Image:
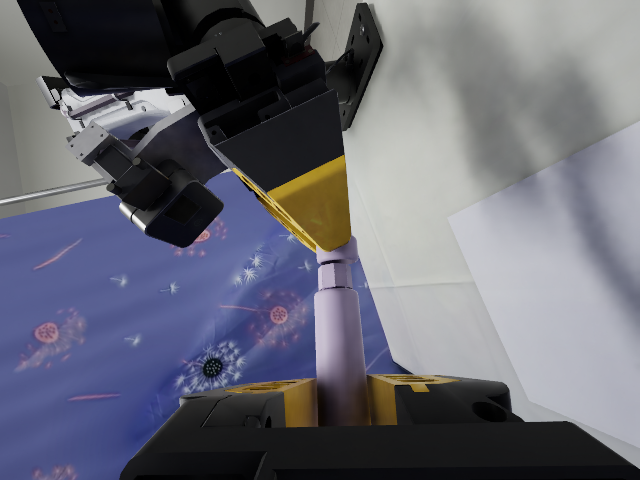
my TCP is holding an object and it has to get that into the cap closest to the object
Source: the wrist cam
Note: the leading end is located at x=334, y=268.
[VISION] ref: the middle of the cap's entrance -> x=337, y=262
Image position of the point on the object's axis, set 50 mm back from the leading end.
x=341, y=378
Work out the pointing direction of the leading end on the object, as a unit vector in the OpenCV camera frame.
[-0.04, -0.92, 0.40]
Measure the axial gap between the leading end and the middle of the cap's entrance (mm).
2.8 mm
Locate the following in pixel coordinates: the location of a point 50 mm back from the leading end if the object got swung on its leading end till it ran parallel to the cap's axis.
x=341, y=375
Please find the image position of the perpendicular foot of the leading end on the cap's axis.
x=338, y=267
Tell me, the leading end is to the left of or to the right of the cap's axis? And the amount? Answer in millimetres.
Left, 2.1 mm
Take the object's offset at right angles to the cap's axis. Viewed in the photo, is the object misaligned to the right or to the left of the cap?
Left
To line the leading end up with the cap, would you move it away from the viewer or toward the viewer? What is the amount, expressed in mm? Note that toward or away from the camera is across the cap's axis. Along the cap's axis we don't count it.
Unclear from this view: somewhere between 2.0 mm toward and 11.0 mm away. I'd look again from closer, or from another side.
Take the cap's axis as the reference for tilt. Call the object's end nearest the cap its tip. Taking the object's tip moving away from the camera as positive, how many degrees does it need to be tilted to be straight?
-8°
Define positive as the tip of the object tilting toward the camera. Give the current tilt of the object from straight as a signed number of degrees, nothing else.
-8
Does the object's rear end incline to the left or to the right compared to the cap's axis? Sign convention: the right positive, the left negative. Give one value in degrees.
0
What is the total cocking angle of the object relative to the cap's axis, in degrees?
8°
